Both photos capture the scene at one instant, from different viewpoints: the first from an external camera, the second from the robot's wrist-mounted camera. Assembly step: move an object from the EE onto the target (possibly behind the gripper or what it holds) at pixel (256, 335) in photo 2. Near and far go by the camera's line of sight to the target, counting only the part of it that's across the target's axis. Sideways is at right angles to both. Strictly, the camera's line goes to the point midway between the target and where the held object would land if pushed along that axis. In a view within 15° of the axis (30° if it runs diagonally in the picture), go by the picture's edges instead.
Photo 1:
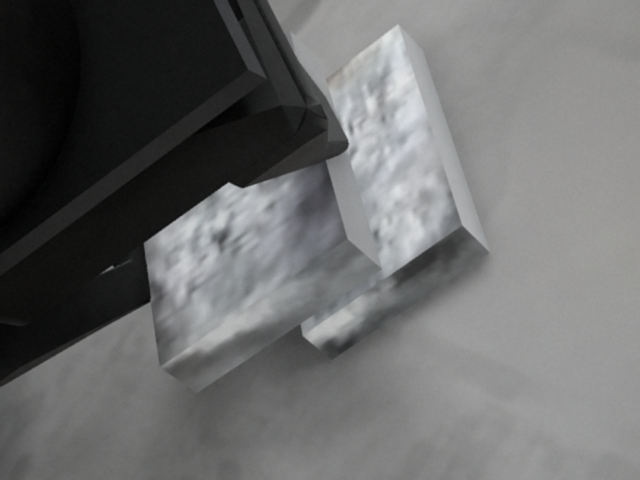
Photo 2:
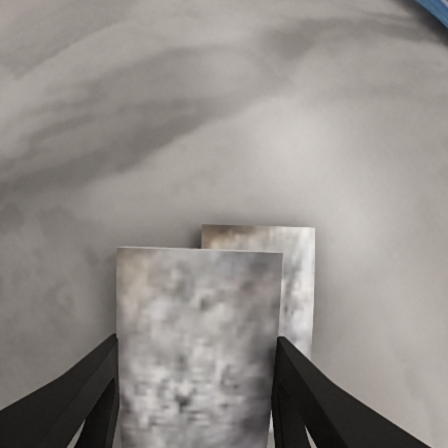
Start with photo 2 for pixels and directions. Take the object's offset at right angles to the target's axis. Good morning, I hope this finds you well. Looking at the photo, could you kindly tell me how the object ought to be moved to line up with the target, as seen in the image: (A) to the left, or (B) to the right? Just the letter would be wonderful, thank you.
B
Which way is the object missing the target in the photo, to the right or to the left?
It's missing it to the left.
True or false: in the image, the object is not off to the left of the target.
False
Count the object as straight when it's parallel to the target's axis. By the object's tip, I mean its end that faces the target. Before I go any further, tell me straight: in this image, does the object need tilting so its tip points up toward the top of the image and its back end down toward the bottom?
No
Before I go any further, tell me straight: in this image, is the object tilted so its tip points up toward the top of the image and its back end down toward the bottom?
Yes
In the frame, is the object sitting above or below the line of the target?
Below
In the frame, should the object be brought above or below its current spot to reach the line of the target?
Above
